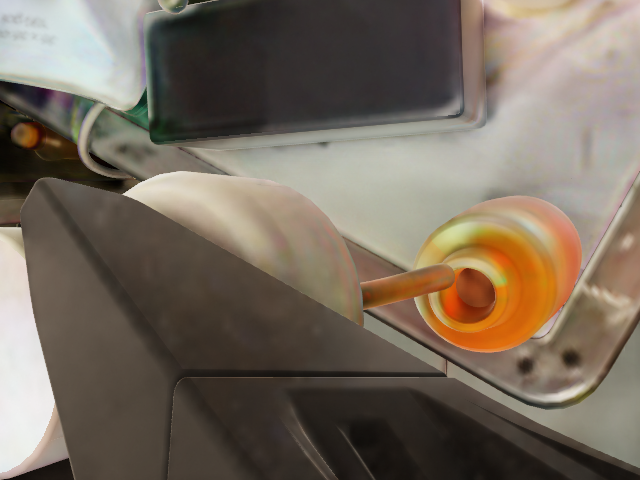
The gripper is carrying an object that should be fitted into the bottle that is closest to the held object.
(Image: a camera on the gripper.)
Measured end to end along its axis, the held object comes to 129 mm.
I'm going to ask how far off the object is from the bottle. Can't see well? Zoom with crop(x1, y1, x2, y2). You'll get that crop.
crop(360, 180, 530, 350)
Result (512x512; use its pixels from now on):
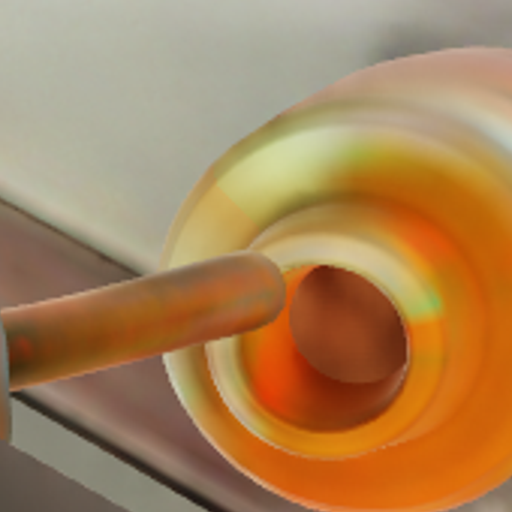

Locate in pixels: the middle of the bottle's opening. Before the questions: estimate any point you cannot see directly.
(320, 346)

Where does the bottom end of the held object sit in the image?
(252, 290)

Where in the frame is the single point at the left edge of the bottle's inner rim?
(237, 340)

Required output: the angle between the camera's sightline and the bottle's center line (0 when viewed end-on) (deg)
16°

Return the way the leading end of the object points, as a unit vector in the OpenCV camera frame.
[0.49, 0.00, 0.87]

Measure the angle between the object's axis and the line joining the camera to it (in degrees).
19°

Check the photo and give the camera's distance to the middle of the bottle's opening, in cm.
17.9 cm

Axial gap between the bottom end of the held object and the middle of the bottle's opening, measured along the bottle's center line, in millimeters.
4 mm

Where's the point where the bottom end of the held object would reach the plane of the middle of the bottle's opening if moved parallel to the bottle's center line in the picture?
(263, 283)

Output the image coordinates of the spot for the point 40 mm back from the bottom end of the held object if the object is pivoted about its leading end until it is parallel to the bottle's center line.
(108, 374)

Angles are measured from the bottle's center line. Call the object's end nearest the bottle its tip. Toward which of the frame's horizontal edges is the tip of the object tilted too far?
Toward the bottom edge

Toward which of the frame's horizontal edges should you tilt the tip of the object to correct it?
Toward the top edge

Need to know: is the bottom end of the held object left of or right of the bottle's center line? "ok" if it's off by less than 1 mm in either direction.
left

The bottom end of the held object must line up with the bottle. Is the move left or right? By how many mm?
right, 5 mm

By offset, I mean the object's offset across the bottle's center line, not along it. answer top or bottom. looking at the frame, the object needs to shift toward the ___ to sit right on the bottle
bottom

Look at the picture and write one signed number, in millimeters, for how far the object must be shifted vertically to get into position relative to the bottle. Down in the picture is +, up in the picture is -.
+5 mm

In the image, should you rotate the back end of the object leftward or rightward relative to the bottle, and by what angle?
Rightward, 5°

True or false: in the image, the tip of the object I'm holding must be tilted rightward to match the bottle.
False
